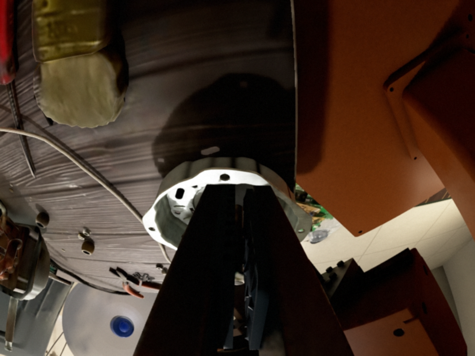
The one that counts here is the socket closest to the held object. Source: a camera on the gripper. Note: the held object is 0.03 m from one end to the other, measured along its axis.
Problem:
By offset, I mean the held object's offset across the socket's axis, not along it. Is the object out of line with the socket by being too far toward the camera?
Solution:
Yes

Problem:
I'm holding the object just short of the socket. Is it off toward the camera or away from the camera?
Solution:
It's off toward the camera.

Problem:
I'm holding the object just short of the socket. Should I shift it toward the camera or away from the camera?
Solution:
I should shift it away from the camera.

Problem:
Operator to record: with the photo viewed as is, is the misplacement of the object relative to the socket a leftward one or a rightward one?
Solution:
Rightward

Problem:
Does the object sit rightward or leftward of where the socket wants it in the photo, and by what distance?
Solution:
Rightward, 5.3 mm

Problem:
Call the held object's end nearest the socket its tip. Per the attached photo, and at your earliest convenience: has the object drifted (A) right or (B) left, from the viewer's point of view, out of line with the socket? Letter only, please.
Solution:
A
